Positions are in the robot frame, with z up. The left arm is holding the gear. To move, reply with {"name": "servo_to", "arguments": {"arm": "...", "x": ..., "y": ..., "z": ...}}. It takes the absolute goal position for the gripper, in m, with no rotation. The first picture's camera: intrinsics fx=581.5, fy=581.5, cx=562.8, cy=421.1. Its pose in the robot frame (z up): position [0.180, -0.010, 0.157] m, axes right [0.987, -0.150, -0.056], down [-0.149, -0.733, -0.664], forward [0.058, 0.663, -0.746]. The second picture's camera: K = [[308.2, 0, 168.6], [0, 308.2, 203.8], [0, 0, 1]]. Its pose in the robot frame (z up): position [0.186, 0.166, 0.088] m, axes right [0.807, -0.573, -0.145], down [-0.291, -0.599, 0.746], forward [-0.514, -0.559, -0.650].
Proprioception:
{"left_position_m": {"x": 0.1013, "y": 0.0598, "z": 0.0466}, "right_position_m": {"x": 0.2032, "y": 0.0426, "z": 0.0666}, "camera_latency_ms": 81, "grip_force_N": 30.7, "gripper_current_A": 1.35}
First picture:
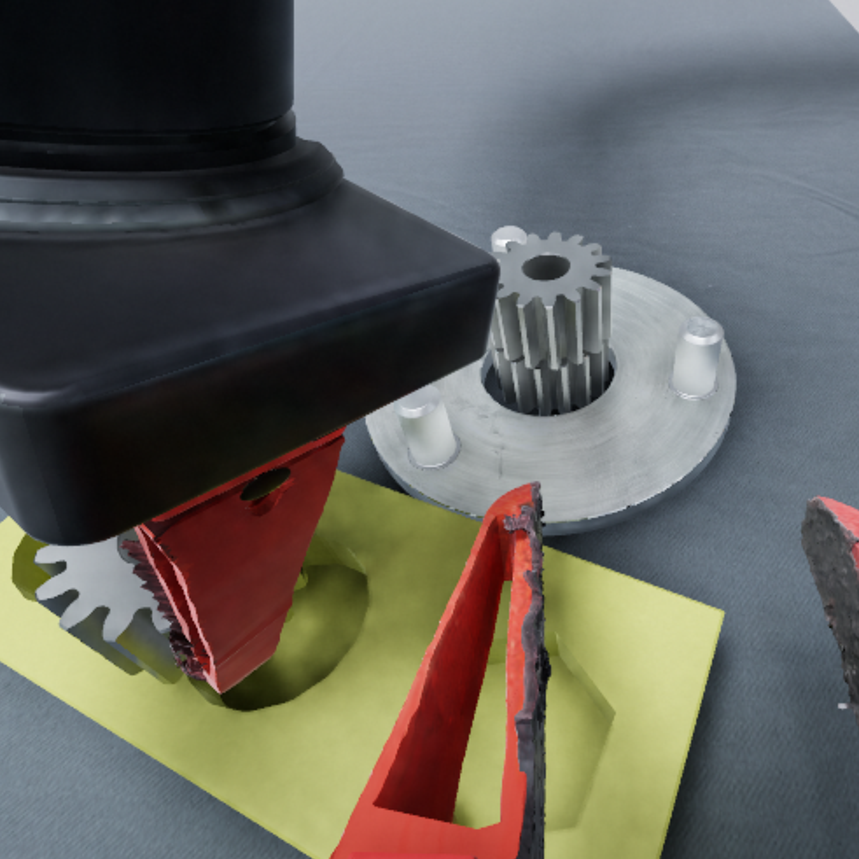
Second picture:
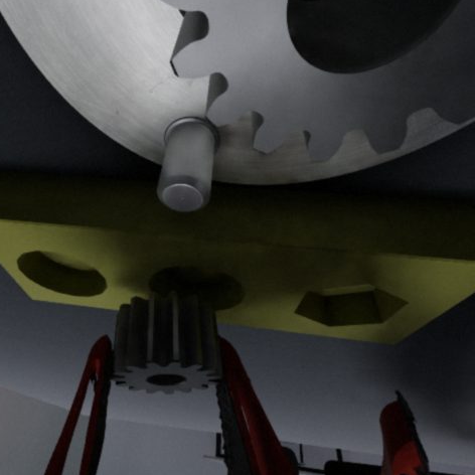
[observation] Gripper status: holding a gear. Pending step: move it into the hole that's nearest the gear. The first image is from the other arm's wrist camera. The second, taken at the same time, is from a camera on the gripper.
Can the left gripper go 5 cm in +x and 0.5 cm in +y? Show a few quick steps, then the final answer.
Now at {"x": 0.1013, "y": 0.0598, "z": 0.0466}
Move by {"x": 0.0500, "y": 0.0050, "z": 0.0000}
x: 0.1013 + 0.0500 = 0.1513
y: 0.0598 + 0.0050 = 0.0648
z: 0.0466 + 0.0000 = 0.0466
Answer: {"name": "servo_to", "arguments": {"arm": "left", "x": 0.1513, "y": 0.0648, "z": 0.0466}}
